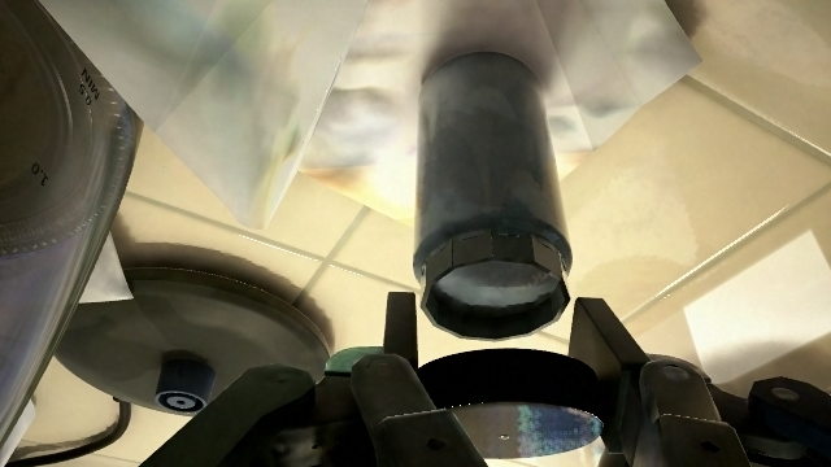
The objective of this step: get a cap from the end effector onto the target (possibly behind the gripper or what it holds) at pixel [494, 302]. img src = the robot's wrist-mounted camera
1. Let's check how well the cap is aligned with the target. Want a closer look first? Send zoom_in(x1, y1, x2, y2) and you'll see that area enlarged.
zoom_in(250, 127, 590, 467)
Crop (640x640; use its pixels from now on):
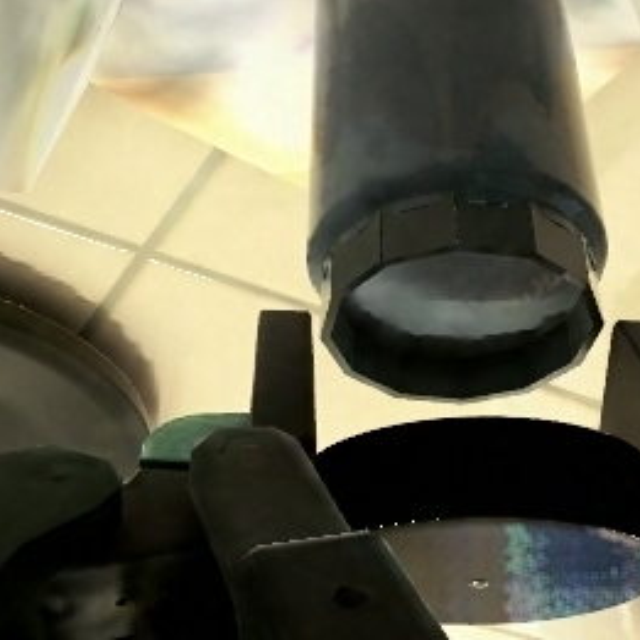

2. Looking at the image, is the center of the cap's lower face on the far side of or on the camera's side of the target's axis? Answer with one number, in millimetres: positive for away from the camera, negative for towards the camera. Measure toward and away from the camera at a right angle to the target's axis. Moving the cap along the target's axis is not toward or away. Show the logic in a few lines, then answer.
Leading end at (472, 483), target at (461, 331)
Gap along the axis ≈ 21.8 mm
Pushed straight on, it lands at (462, 339)
Its miss has a component of 7.9 px away from the camera
Scale that way ≈ 4.12 px/mm
Offset = 7.9 / 4.12 = 1.9 mm
Final answer: 1.9

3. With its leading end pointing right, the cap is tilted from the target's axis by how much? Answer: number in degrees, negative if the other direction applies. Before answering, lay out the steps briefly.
Leading end at (472, 483)
10 mm back along its center line: (477, 563)
If it were straight, that would be at (478, 559)
The difference has a component of 1.2 px left
At about 8.37 px/mm, that's 1.2 / 8.37 = 0.1 mm
Its rear end leans asin(0.1 / 10) = 1° that way, so its leading end points right
Final answer: 1

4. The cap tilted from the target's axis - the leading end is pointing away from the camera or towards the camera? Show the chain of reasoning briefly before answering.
If it were straight, the cap would be seen about 63° from end-on
It's seen about 70° from end-on
Its rear end leans 70 - 63 = 7° away from the camera, so its leading end points towards the camera
Final answer: Towards

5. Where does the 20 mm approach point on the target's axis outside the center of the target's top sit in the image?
(471, 463)

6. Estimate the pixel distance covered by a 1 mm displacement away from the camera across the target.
4.2
